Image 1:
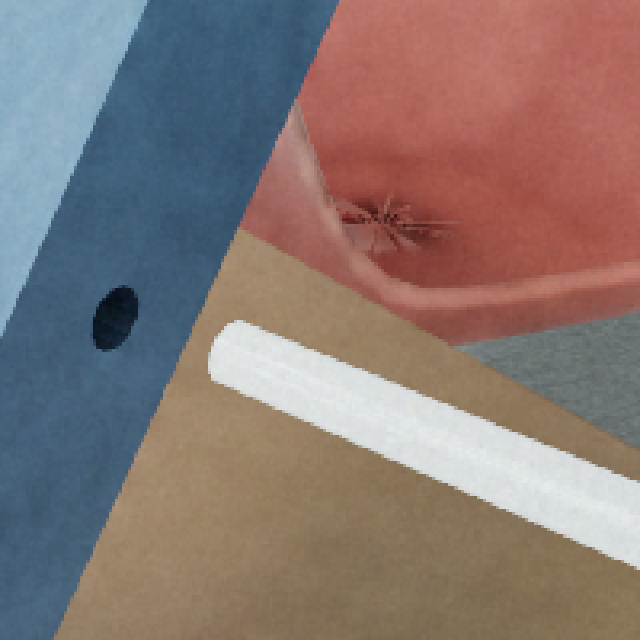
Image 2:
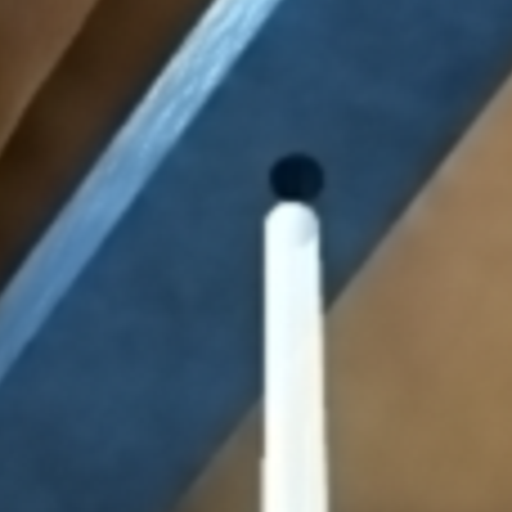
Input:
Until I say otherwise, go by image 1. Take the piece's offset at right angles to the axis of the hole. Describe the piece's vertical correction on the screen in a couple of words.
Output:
Move it down
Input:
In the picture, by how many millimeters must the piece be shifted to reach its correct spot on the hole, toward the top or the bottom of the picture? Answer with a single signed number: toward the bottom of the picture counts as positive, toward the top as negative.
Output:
+1.5 mm
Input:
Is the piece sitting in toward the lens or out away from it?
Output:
in
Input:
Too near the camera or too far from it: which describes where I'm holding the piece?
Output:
Too near the camera.
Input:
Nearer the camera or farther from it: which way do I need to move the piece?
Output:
Farther from it.
